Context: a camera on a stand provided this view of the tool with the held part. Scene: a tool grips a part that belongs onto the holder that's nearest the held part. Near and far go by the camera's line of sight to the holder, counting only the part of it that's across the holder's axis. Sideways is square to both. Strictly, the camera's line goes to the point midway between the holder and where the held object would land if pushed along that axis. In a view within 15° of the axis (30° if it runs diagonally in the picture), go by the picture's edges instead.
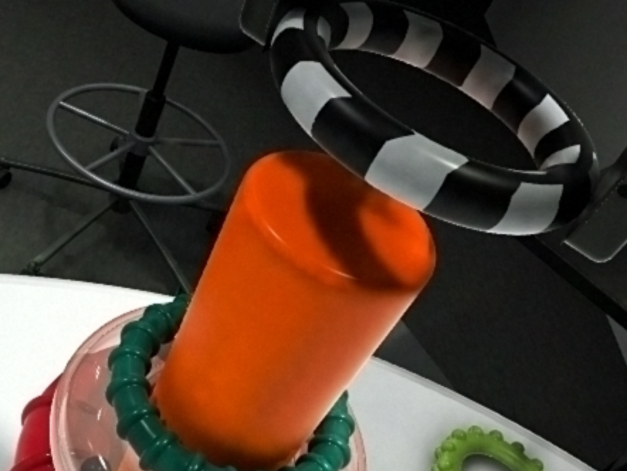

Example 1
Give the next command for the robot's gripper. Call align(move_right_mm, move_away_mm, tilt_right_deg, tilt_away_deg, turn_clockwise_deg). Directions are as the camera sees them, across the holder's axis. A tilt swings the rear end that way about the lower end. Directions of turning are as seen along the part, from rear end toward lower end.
align(-4.2, -3.6, 0, 0, 0)
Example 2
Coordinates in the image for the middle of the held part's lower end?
(420, 128)
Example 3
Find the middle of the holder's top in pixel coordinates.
(346, 208)
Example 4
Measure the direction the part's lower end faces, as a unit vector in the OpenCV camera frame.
[-0.33, 0.69, 0.64]
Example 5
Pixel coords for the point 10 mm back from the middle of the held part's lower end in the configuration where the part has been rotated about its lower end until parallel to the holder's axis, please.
(450, 80)
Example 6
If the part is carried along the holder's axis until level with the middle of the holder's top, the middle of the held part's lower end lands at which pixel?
(370, 211)
